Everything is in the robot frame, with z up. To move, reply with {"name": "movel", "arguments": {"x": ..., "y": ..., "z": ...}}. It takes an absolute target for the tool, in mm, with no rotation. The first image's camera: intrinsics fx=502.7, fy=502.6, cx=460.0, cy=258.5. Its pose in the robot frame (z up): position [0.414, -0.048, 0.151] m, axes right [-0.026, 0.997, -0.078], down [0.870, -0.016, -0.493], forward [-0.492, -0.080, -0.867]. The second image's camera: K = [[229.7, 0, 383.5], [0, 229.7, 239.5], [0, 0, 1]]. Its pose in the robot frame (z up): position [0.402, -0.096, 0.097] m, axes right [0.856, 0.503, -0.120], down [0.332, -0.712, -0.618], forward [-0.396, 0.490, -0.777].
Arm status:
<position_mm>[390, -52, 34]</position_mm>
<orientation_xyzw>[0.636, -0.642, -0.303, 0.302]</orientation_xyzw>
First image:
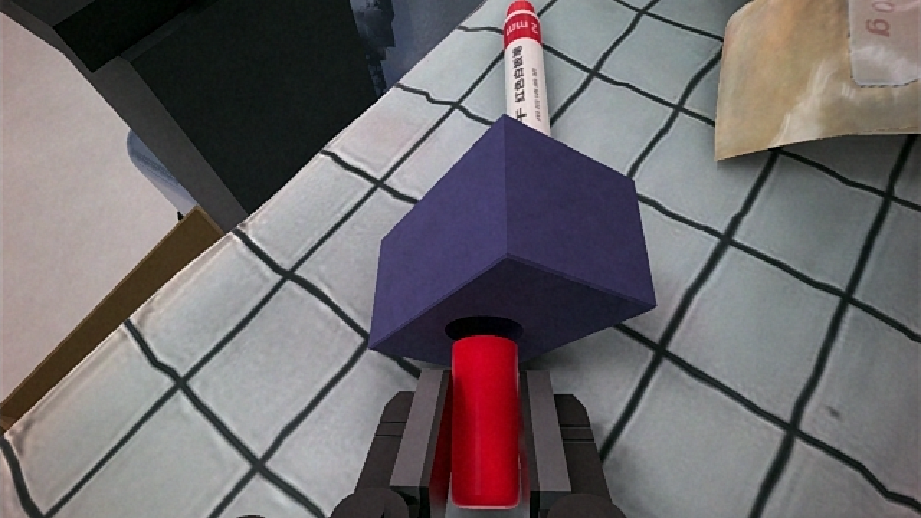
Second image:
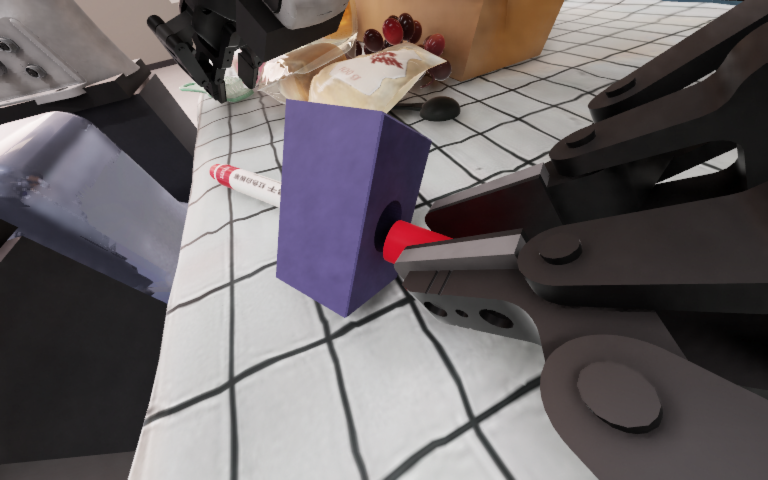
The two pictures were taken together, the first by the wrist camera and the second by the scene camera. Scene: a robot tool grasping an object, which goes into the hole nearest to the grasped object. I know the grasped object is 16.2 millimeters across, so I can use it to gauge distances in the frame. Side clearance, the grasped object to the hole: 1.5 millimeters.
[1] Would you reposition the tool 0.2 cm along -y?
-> {"name": "movel", "arguments": {"x": 390, "y": -54, "z": 34}}
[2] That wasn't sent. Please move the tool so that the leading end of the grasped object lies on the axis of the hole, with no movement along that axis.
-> {"name": "movel", "arguments": {"x": 390, "y": -52, "z": 41}}
